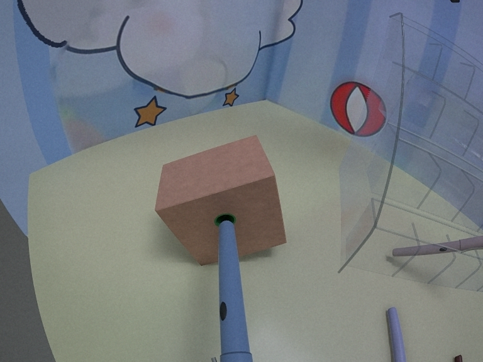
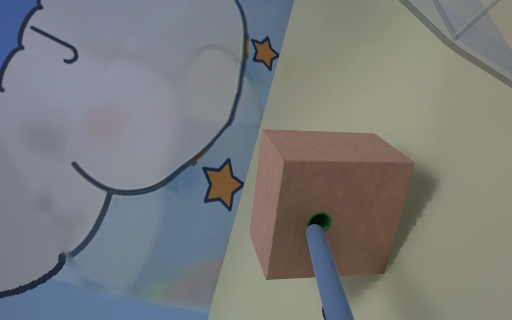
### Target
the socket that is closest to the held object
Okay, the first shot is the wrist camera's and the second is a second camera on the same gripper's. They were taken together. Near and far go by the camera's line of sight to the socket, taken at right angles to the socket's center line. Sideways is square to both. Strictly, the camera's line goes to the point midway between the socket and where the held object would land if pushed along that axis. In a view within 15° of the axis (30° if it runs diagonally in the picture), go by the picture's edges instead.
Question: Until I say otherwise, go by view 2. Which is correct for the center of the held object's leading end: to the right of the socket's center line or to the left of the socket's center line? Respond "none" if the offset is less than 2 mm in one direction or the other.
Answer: left
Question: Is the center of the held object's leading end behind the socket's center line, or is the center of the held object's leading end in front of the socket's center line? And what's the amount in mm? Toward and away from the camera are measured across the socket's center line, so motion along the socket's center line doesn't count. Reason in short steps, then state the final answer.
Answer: View 2: leading end at (313,229), socket at (319,223)
View 1: leading end at (226,224), socket at (225,220)
Let g be the gap along the axis, d the offset away from view 2's camera, and s the offset to the right in view 2
s ≈ -5.0 mm
In view 2 it looks 1.2 mm out along the axis: 0.62 g + 0.79 d + 0.01 s = 1.2
In view 1 it looks 0.4 mm across the axis (right is positive): -0.66 d + 0.75 s = 0.4
Solving: g = 10.0 mm, d = -6.3 mm
Answer: 6.3 mm in front
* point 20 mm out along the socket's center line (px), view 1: (228,243)
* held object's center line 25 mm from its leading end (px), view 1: (228,253)
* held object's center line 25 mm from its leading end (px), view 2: (321,256)
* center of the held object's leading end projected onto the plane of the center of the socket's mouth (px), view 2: (308,220)
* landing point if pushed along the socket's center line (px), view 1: (224,213)
